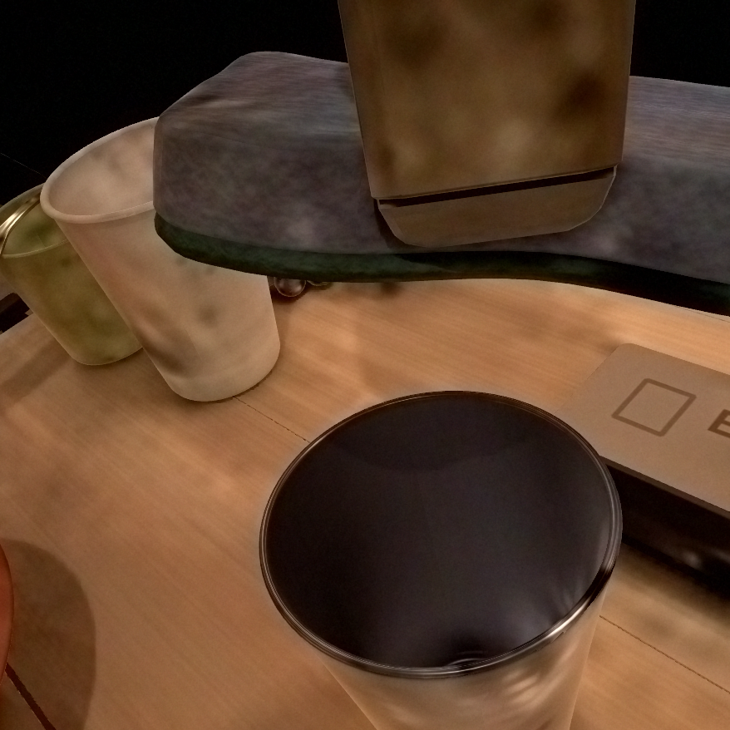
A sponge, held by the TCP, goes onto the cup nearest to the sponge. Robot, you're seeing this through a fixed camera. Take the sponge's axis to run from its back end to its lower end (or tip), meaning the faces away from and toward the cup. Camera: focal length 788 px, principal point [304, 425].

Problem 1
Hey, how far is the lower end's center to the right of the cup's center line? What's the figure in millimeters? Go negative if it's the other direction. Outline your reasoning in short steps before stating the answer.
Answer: Lower end at [486, 218], cup at [429, 510]
Gap along the axis ≈ 49.2 mm
Pushed straight on, it lands at [507, 406]
Its miss has a component of 93.7 px to the right
Scale that way ≈ 4.66 px/mm
Offset = 93.7 / 4.66 = 20.1 mm
So: 20.1
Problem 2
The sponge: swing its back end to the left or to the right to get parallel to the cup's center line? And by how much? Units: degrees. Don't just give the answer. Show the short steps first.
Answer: Lower end at [486, 218]
10 mm back along its center line: [495, 164]
If it were straight, that would be at [480, 169]
The difference has a component of 16.2 px to the right
At about 5.79 px/mm, that's 16.2 / 5.79 = 2.8 mm
Its back end leans asin(2.8 / 10) = 16° that way, so its lower end points to the left
So: 16° left
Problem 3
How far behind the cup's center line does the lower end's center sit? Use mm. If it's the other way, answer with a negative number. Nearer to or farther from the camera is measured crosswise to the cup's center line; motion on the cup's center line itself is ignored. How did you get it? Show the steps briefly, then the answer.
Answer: Lower end at [486, 218], cup at [429, 510]
Gap along the axis ≈ 49.2 mm
Pushed straight on, it lands at [507, 406]
Its miss has a component of 91.2 px away from the viewer
Scale that way ≈ 3.35 px/mm
Offset = 91.2 / 3.35 = 27.2 mm
So: 27.2
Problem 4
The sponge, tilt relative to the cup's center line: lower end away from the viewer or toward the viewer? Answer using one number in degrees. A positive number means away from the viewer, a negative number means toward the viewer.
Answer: -10
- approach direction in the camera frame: [0.25, 0.70, 0.67]
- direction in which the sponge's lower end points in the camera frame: [-0.04, 0.82, 0.57]
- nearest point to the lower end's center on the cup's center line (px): [386, 327]
